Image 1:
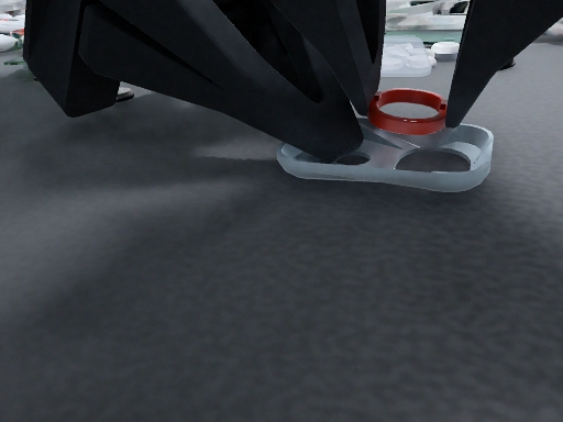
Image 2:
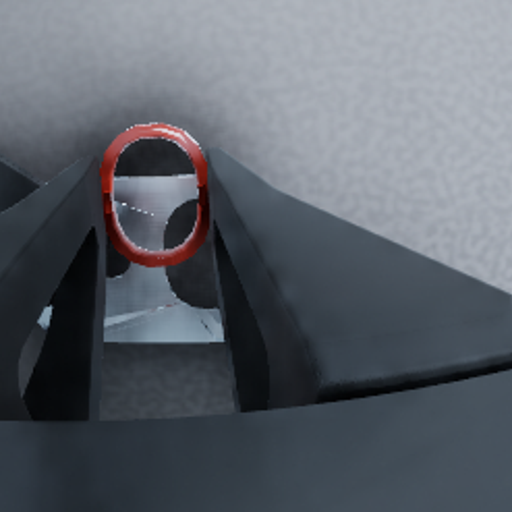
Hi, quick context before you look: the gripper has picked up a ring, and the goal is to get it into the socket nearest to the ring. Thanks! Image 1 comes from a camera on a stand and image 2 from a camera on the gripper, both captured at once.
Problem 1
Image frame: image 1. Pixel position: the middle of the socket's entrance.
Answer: (384,142)
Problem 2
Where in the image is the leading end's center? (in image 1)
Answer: (407,116)
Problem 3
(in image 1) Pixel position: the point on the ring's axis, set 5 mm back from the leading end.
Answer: (410,99)
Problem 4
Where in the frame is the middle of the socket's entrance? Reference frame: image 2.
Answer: (145,263)
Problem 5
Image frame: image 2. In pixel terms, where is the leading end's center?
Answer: (155,194)
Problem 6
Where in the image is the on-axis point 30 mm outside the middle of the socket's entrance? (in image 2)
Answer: (118,313)
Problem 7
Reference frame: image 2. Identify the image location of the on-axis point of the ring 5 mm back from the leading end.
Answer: (154,198)
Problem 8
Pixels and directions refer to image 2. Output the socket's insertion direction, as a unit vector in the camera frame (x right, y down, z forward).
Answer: [0.08, -0.09, 0.99]
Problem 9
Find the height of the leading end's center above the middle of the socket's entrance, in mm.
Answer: 2.5 mm
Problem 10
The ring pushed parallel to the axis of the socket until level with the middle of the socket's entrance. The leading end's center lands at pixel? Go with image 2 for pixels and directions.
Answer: (157,192)
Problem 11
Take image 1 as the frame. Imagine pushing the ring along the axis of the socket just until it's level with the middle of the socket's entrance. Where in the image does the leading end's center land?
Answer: (407,125)
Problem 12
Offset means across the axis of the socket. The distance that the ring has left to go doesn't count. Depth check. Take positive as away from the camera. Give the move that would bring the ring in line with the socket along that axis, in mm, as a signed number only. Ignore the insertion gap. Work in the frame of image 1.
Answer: -14.2
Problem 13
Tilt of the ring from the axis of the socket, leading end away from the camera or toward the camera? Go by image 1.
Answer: away
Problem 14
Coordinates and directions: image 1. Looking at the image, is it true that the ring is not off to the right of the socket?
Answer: No
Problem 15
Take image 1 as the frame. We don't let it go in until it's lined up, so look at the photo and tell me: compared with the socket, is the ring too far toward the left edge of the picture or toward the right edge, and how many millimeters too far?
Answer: Toward the right edge, 5.8 mm
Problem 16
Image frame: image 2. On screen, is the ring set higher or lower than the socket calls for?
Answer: higher
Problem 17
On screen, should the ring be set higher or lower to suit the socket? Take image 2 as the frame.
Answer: lower
